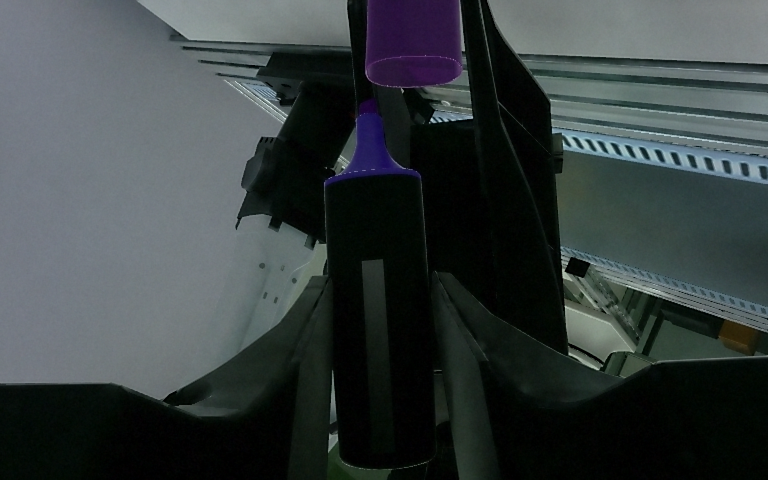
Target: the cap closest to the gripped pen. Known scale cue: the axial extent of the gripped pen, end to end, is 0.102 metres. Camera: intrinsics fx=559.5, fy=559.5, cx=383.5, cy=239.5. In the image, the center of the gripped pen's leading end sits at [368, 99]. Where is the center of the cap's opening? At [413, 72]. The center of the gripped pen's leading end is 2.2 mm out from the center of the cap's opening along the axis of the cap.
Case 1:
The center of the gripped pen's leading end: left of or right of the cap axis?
left
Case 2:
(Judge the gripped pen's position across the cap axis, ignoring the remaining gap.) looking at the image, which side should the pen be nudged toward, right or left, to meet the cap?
right
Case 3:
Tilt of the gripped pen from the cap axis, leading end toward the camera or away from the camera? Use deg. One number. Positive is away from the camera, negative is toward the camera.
1
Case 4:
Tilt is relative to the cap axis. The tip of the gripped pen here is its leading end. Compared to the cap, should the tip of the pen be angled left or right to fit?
Right.
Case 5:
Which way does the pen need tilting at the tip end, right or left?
Right
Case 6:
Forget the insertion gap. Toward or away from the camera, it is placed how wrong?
Too far away from the camera
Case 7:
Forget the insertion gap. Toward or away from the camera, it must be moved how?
Toward the camera
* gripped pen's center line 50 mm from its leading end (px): [377, 263]
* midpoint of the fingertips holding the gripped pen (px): [378, 266]
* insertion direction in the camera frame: [0.01, -0.97, 0.26]
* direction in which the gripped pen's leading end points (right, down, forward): [-0.06, -0.96, 0.27]
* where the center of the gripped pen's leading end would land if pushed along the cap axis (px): [368, 92]
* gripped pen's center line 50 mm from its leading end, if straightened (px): [364, 264]
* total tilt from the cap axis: 4°
